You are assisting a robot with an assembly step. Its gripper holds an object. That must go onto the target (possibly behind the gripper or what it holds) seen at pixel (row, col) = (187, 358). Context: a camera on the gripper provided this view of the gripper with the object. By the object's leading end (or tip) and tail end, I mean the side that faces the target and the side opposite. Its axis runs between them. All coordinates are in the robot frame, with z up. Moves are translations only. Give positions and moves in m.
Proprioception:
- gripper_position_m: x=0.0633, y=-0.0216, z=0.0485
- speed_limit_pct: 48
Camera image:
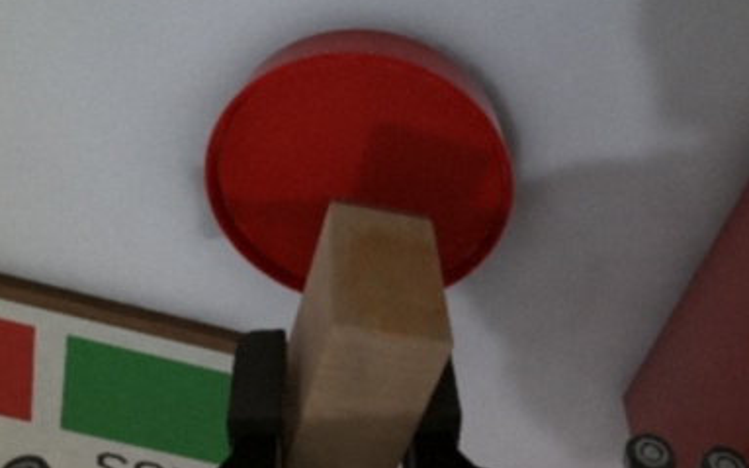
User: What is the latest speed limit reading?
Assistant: 48%
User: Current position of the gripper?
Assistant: x=0.0633, y=-0.0216, z=0.0485
